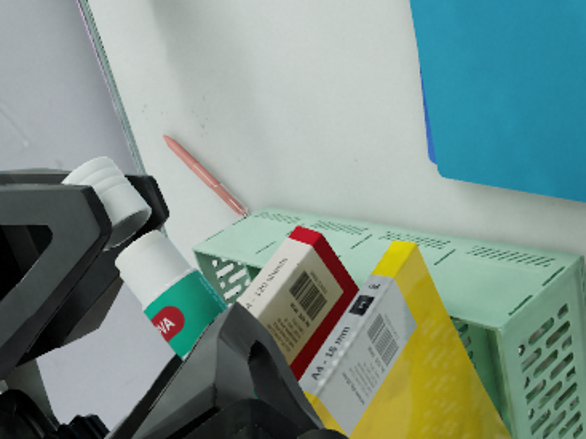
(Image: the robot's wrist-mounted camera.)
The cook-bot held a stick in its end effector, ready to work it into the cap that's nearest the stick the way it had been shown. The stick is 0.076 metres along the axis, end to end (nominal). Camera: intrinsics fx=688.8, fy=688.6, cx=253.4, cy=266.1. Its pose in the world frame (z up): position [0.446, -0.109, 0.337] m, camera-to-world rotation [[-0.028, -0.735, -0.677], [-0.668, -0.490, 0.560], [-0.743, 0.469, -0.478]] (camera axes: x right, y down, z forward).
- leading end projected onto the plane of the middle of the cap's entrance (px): (120, 226)
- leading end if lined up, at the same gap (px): (139, 249)
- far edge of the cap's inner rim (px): (129, 236)

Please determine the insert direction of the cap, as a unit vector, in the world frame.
[0.49, 0.87, 0.04]
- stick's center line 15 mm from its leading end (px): (168, 287)
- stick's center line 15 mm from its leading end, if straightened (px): (168, 287)
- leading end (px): (136, 246)

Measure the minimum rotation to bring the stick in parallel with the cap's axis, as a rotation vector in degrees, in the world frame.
[-1, 0, 4]

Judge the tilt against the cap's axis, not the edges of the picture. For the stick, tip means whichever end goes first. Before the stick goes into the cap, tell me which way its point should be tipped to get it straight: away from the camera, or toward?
Away
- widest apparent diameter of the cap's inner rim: 61 px
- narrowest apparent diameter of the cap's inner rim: 18 px

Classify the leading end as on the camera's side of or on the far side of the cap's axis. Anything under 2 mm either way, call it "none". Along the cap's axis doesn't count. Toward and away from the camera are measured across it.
camera's side

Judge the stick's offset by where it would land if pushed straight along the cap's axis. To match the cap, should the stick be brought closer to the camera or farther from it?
Farther
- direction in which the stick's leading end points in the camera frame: [-0.62, -0.78, 0.07]
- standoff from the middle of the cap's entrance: 7.3 mm
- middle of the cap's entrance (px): (124, 229)
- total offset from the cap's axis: 4.8 mm
